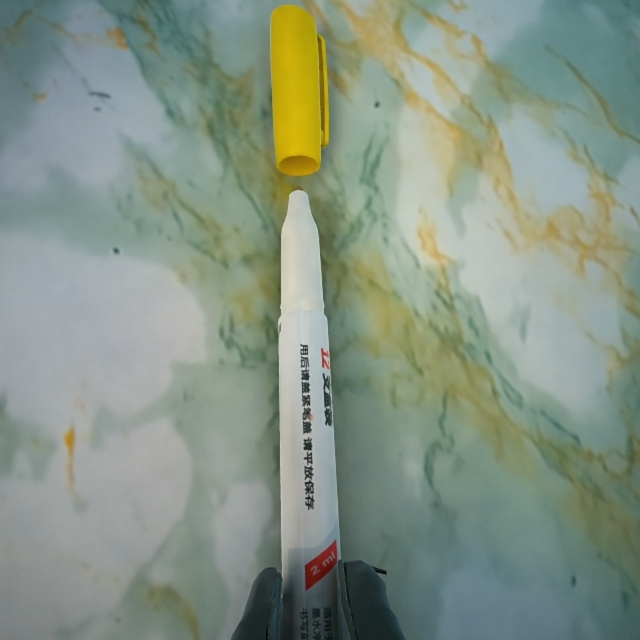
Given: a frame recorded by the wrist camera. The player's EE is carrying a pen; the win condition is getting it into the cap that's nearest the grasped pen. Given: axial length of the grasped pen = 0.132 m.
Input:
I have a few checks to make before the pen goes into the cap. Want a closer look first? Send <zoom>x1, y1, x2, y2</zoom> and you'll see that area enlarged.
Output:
<zoom>130, 60, 380, 310</zoom>
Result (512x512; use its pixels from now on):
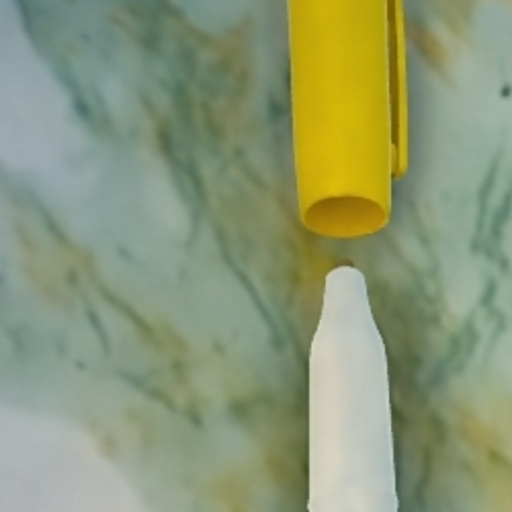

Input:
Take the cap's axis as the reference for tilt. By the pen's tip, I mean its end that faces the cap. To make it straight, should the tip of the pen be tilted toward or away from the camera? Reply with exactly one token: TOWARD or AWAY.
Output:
TOWARD

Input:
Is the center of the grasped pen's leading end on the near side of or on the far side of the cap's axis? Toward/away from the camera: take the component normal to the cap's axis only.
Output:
near side

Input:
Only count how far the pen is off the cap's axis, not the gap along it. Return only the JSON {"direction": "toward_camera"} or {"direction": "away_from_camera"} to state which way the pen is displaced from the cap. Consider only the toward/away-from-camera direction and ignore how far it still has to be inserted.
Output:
{"direction": "toward_camera"}
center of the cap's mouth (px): (345, 217)
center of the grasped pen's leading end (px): (344, 258)
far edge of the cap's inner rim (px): (346, 236)
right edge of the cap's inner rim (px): (385, 216)
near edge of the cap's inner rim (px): (344, 196)
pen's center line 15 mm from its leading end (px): (348, 376)
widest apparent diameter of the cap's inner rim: 79 px
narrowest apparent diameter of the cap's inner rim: 40 px
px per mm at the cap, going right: 8.5
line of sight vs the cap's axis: 61°
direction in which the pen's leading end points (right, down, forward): [-0.04, -0.92, 0.38]
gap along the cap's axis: 9 mm
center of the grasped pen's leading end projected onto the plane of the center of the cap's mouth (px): (341, 189)
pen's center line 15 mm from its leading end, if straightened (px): (349, 385)
